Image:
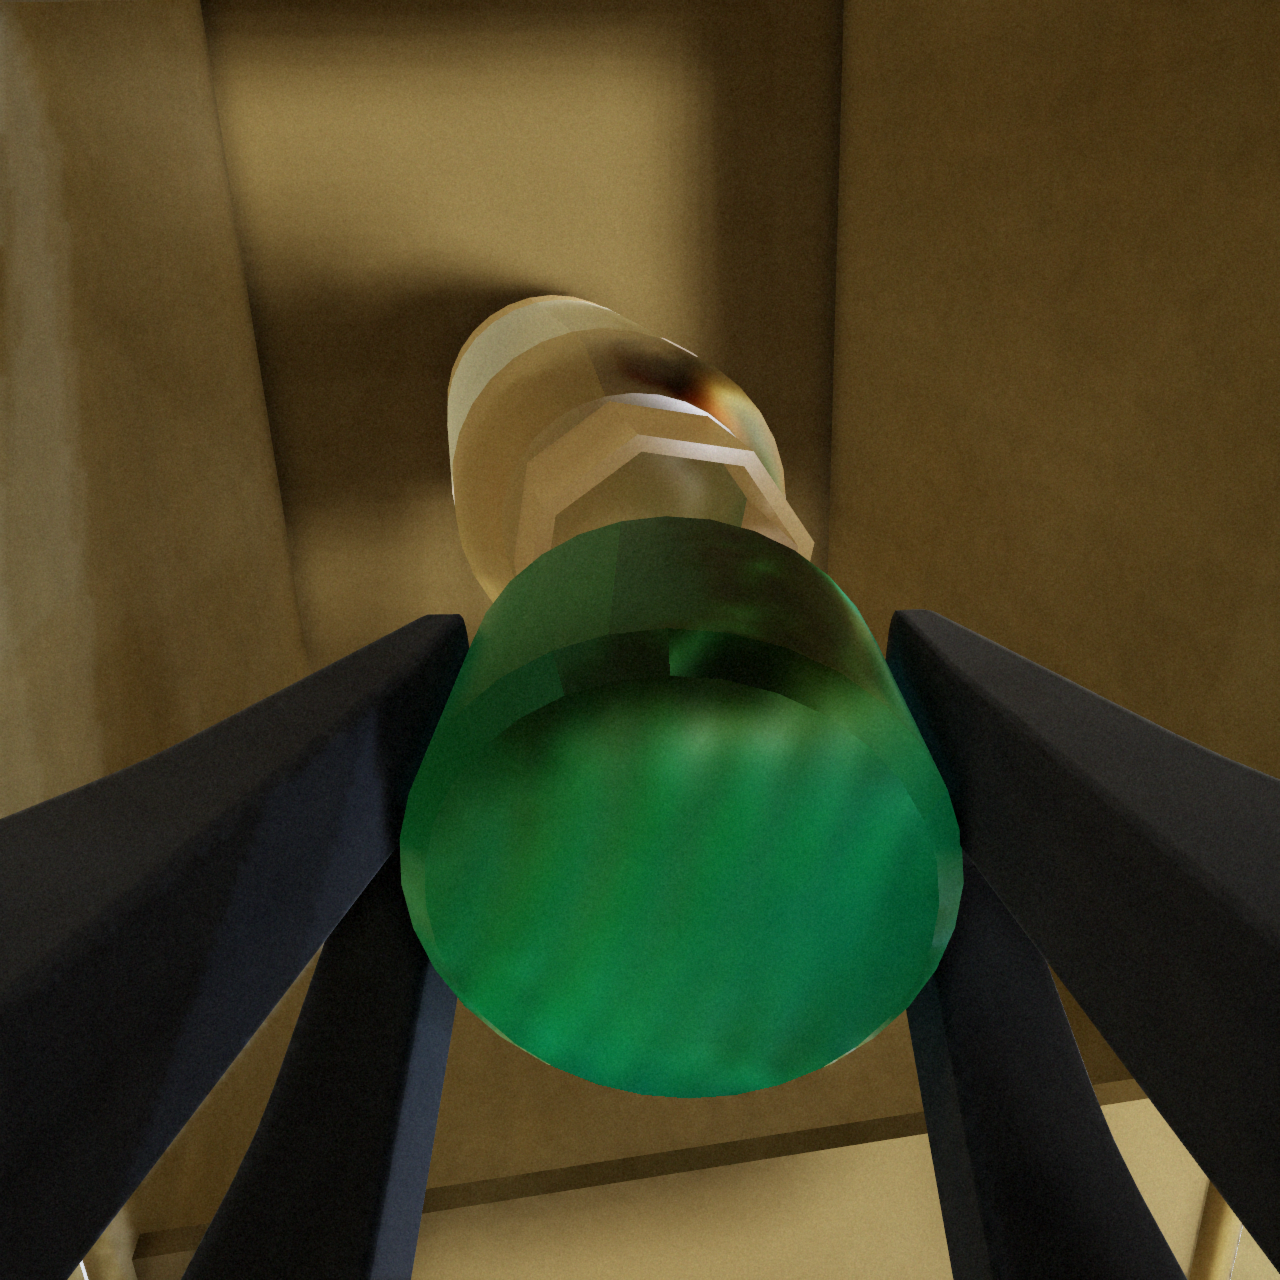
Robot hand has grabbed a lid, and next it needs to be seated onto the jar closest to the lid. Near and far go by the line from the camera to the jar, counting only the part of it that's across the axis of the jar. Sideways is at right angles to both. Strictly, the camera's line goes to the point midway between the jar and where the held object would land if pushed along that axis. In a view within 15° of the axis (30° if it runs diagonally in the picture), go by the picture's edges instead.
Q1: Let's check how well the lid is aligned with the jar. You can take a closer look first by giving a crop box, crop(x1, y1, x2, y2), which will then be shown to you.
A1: crop(400, 390, 1060, 1050)
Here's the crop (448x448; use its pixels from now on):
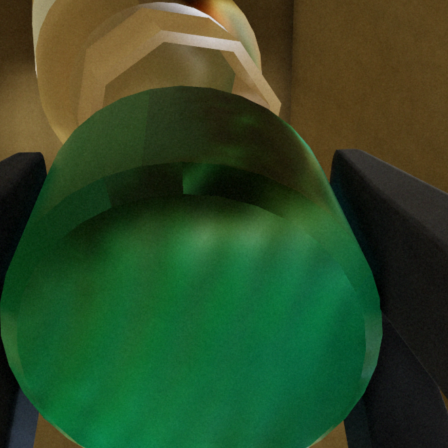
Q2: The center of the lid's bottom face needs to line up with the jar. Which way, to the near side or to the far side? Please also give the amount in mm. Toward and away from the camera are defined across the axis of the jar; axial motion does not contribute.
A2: 3 mm to the near side
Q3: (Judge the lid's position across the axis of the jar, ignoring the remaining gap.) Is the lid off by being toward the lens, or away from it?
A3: Away from the lens, 3 mm.
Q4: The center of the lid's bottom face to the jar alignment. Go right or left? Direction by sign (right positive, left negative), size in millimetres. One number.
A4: 5
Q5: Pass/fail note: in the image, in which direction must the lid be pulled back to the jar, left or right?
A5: Right
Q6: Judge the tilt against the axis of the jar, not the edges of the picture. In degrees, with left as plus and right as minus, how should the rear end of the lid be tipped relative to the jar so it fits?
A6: -10°
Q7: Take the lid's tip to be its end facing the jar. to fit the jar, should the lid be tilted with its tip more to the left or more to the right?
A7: left
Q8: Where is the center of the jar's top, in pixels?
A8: (184,129)
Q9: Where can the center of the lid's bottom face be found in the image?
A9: (186,223)
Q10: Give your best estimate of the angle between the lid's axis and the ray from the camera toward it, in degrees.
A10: 26
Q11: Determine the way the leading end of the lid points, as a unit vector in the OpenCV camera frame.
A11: [0.04, -0.38, 0.93]
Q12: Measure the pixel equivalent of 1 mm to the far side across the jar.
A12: 7.1
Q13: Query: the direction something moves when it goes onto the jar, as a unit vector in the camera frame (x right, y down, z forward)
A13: [-0.16, -0.36, 0.92]
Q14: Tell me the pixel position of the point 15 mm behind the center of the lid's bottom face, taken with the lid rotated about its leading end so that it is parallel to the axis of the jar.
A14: (216,294)
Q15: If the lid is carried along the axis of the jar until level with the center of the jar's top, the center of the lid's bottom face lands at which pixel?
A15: (160,162)
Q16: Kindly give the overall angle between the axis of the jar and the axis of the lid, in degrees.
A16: 11
